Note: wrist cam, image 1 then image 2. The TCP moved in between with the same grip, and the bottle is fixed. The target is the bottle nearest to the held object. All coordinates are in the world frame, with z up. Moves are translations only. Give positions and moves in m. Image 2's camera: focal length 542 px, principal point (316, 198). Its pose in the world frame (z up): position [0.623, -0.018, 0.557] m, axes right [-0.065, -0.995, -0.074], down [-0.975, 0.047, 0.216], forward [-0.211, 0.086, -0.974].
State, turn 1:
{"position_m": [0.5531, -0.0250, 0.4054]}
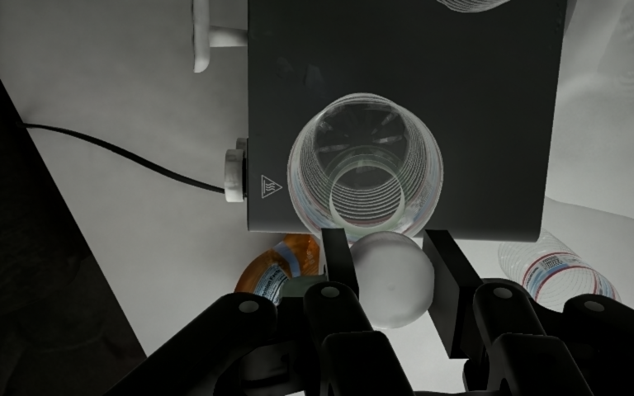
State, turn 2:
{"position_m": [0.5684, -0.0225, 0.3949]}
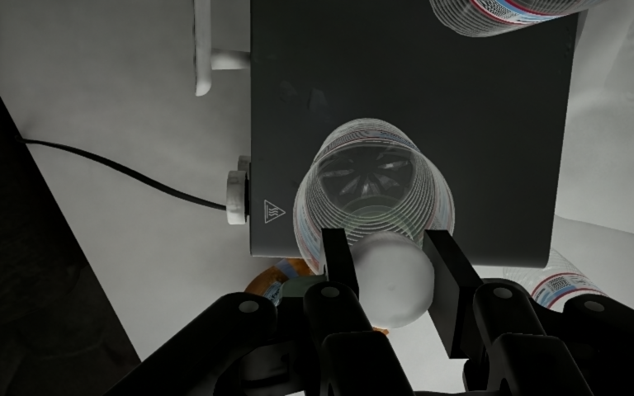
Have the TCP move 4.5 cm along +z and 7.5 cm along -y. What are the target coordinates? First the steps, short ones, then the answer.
Now at [0.5684, -0.0225, 0.3949]
Move by [0.0000, -0.0750, 0.0450]
x: 0.5684 + 0.0000 = 0.5684
y: -0.0225 - 0.0750 = -0.0975
z: 0.3949 + 0.0450 = 0.4399
=> [0.5684, -0.0975, 0.4399]
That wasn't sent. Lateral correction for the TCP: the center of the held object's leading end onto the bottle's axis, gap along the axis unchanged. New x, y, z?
[0.5729, -0.0208, 0.3949]
